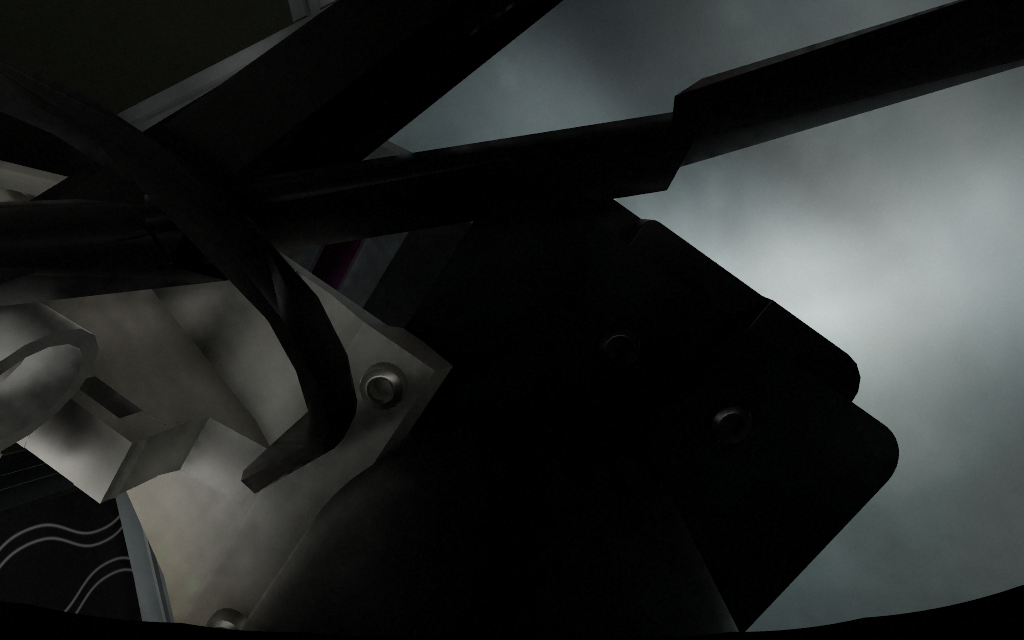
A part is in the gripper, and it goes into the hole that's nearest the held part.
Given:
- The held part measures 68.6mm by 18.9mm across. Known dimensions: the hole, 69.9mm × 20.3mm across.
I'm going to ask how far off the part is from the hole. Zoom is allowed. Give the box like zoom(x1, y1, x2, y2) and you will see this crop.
zoom(100, 0, 570, 470)
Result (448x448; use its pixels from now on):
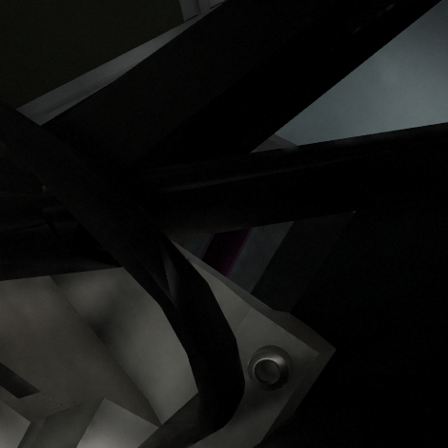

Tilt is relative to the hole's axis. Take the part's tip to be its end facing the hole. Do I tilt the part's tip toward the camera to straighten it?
No.

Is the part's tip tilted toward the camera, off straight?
Yes.

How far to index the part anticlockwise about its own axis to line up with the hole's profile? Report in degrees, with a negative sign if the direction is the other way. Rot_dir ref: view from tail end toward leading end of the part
1.3

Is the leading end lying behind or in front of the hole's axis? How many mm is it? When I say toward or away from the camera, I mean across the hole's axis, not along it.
in front, 21 mm

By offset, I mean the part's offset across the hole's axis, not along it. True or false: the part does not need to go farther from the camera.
False

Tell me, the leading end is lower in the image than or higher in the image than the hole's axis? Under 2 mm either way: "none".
higher

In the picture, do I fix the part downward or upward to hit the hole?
Fix it downward in the picture.

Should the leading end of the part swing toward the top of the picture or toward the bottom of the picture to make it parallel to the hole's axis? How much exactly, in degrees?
down, 0.7°
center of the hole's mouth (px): [212, 272]
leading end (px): [273, 269]
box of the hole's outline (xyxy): [159, 194, 264, 344]
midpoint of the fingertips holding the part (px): [395, 358]
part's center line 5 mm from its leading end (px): [283, 277]
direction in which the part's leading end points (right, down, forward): [-0.80, -0.58, 0.15]
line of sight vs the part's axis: 67.6°
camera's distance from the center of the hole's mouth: 21.6 cm
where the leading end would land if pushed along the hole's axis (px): [211, 224]
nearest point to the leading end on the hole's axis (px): [267, 314]
